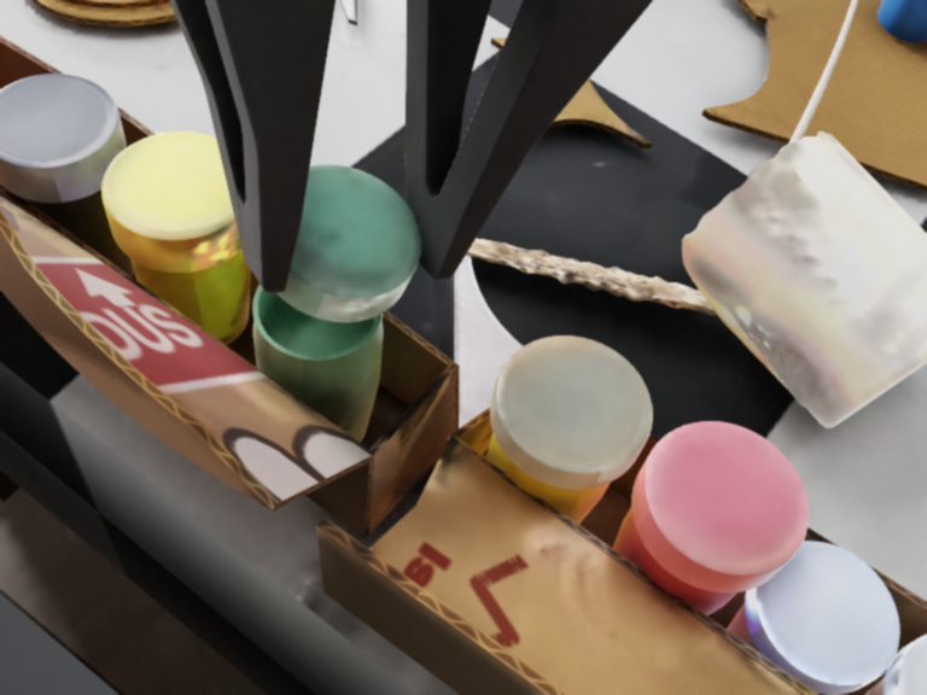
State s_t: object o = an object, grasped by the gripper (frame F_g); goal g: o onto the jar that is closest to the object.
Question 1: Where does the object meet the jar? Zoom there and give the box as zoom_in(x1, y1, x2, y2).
zoom_in(170, 130, 450, 410)
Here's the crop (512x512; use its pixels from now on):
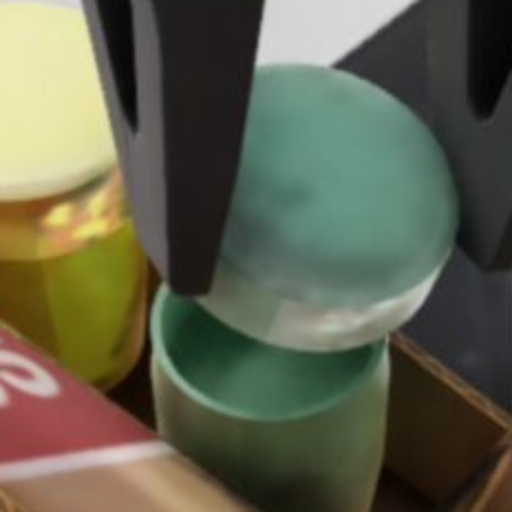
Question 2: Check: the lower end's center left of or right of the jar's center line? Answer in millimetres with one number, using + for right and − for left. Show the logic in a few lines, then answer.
Lower end at [298, 227], jar at [270, 321]
Gap along the axis ≈ 7.5 mm
Pushed straight on, it lands at [298, 269]
Its miss has a component of 28.8 px right
Scale that way ≈ 9.32 px/mm
Offset = 28.8 / 9.32 = 3.1 mm
Final answer: 3.1
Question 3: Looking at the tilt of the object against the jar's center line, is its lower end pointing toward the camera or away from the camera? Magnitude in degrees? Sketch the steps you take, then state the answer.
Lower end at [298, 227]
10 mm back along its center line: [321, 173]
If it were straight, that would be at [298, 166]
The difference has a component of 5.4 px toward the camera
At about 7.61 px/mm, that's 5.4 / 7.61 = 0.7 mm
Its tail end leans asin(0.7 / 10) = 4° that way, so its lower end points away from the camera
Final answer: 4° away
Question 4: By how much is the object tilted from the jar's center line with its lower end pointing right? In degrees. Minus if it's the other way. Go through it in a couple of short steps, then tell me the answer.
Lower end at [298, 227]
10 mm back along its center line: [321, 173]
If it were straight, that would be at [298, 166]
The difference has a component of 22.8 px right
At about 9.93 px/mm, that's 22.8 / 9.93 = 2.3 mm
Its tail end leans asin(2.3 / 10) = 13° that way, so its lower end points left
Final answer: -13
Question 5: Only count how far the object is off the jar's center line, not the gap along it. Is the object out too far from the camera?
Yes
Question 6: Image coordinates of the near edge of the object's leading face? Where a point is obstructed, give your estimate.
[298, 352]
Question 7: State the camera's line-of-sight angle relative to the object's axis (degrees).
36
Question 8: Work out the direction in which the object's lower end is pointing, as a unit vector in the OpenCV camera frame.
[-0.34, 0.47, 0.81]
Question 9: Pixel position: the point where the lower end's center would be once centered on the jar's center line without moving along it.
[269, 279]
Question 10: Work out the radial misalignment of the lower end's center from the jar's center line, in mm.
7.5
